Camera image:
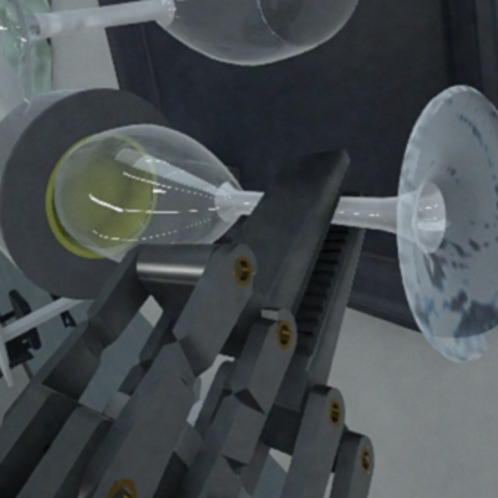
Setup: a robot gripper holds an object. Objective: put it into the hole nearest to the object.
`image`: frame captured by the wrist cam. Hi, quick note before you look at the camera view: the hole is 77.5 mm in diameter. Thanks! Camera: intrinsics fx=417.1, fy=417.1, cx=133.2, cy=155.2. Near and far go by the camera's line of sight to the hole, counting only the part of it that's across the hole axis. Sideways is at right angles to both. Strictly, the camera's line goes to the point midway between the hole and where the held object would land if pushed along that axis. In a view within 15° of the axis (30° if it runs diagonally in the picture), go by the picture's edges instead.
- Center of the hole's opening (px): [106, 195]
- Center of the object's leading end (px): [106, 191]
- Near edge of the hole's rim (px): [56, 177]
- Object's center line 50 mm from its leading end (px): [150, 195]
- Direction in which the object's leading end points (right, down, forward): [-0.53, 0.04, 0.85]
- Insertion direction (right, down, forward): [-0.55, -0.11, 0.83]
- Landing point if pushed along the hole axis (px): [98, 188]
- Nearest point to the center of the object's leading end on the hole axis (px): [114, 199]
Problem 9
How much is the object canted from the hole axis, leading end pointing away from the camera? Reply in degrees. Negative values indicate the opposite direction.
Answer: 4
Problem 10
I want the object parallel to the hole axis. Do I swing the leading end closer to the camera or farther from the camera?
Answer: Closer
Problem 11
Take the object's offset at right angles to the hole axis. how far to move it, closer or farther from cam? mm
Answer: farther, 8 mm
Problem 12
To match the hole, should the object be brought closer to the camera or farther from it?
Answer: Farther
